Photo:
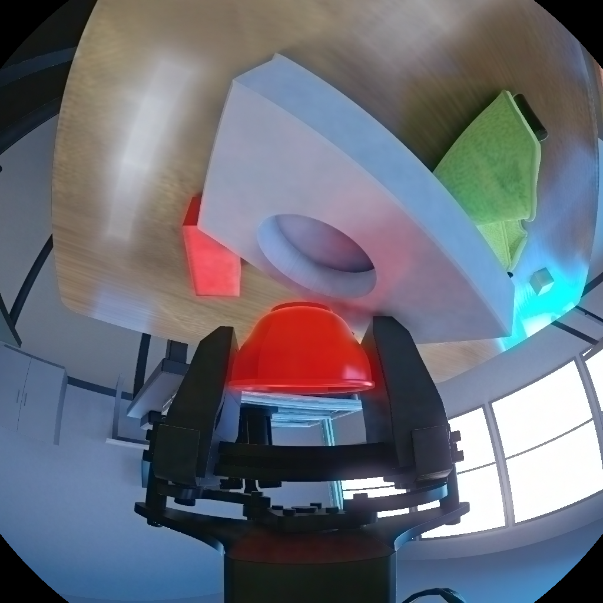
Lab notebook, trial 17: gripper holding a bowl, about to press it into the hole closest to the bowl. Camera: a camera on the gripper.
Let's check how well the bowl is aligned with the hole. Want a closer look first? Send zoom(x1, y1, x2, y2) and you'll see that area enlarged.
zoom(150, 180, 460, 490)
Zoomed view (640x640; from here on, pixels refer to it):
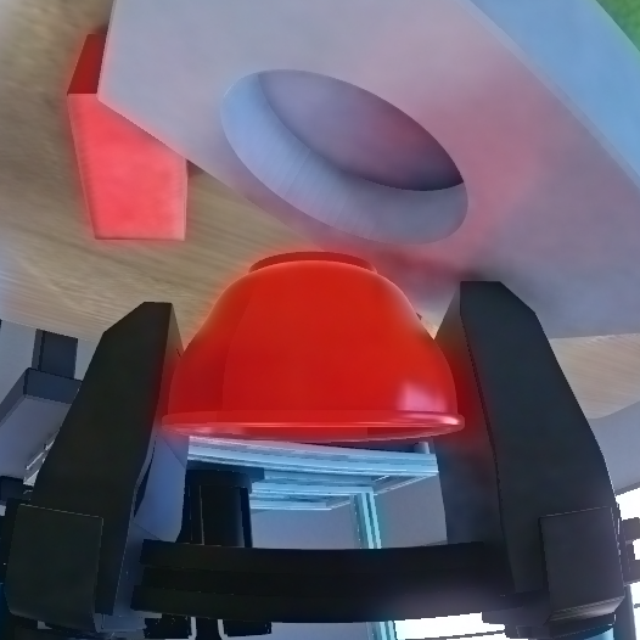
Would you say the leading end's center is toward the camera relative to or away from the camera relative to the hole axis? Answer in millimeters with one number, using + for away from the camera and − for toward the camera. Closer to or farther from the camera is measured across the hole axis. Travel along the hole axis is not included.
19.2
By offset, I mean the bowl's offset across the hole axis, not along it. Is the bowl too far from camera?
Yes
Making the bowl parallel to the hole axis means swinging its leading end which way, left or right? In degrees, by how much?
25.2 deg right
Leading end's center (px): [312, 275]
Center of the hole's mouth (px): [338, 169]
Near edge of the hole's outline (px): [373, 93]
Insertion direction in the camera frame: [0.43, -0.83, 0.35]
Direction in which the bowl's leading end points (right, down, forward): [0.00, -0.92, 0.38]
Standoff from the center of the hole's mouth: 9.7 mm
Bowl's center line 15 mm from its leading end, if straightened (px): [272, 353]
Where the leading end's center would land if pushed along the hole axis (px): [336, 228]
